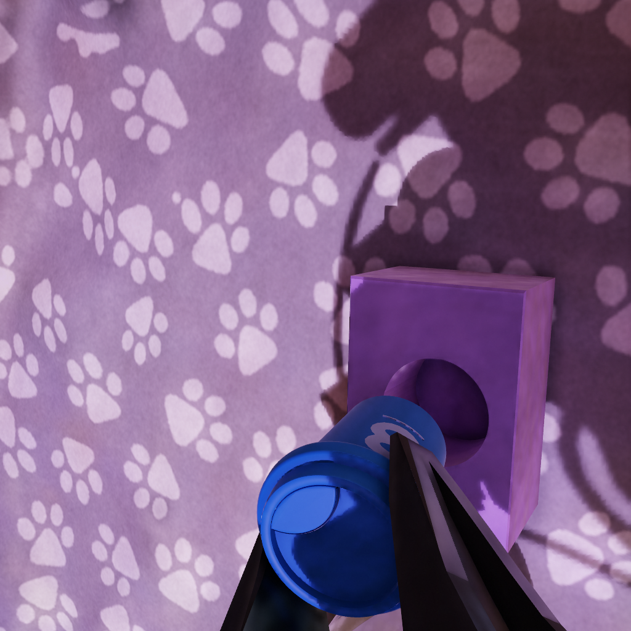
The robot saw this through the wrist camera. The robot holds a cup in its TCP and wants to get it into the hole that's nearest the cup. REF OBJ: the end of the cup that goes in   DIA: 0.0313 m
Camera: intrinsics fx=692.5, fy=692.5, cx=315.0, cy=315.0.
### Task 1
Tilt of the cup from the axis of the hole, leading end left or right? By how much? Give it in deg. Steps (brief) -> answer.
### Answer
Leading end at (393, 442)
30 mm back along its center line: (357, 507)
If it were straight, that would be at (337, 484)
The difference has a component of 19.3 px right
At about 4.25 px/mm, that's 19.3 / 4.25 = 4.5 mm
Its tail end leans asin(4.5 / 30) = 9° that way, so its leading end points left
Answer: Left, 9°
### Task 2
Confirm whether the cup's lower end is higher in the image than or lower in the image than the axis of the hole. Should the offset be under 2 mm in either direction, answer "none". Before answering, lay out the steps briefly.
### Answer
Leading end at (393, 442), hole at (433, 412)
Gap along the axis ≈ 32.5 mm
Pushed straight in, it lands at (438, 409)
Its miss has a component of 4.0 px up in the image
Scale that way ≈ 3.29 px/mm
Offset = 4.0 / 3.29 = 1.2 mm
Answer: none
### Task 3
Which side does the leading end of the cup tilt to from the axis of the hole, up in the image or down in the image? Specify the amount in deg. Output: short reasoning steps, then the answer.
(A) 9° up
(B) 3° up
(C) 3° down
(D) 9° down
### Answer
Leading end at (393, 442)
30 mm back along its center line: (357, 507)
If it were straight, that would be at (337, 484)
The difference has a component of 20.1 px down in the image
At about 4.4 px/mm, that's 20.1 / 4.4 = 4.6 mm
Its tail end leans asin(4.6 / 30) = 9° that way, so its leading end points up in the image
Answer: A
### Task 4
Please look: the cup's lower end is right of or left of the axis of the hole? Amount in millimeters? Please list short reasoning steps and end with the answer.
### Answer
Leading end at (393, 442), hole at (433, 412)
Gap along the axis ≈ 32.5 mm
Pushed straight in, it lands at (438, 409)
Its miss has a component of 5.4 px right
Scale that way ≈ 3.28 px/mm
Offset = 5.4 / 3.28 = 1.6 mm
Answer: Right, 1.6 mm
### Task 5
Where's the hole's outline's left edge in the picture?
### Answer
(382, 404)
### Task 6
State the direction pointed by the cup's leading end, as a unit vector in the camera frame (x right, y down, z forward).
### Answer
[0.36, -0.30, 0.88]
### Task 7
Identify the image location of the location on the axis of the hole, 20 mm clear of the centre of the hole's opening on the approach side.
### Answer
(407, 432)
